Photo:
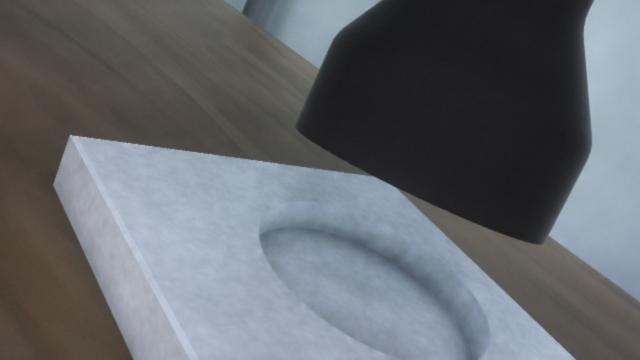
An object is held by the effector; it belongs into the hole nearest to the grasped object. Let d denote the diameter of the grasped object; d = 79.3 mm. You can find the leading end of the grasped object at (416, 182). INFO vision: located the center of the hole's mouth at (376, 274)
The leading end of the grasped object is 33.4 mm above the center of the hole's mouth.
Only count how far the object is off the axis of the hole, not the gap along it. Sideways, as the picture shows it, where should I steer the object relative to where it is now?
Further right
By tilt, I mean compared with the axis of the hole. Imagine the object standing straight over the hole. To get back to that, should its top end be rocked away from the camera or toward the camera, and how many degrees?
Toward the camera, 13 degrees.
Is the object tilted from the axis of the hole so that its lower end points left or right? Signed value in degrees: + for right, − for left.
4
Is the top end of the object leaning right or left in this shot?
Left.
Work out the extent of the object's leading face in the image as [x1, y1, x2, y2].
[293, 125, 543, 245]
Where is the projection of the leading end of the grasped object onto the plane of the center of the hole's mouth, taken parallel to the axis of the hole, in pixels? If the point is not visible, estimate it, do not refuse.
(366, 270)
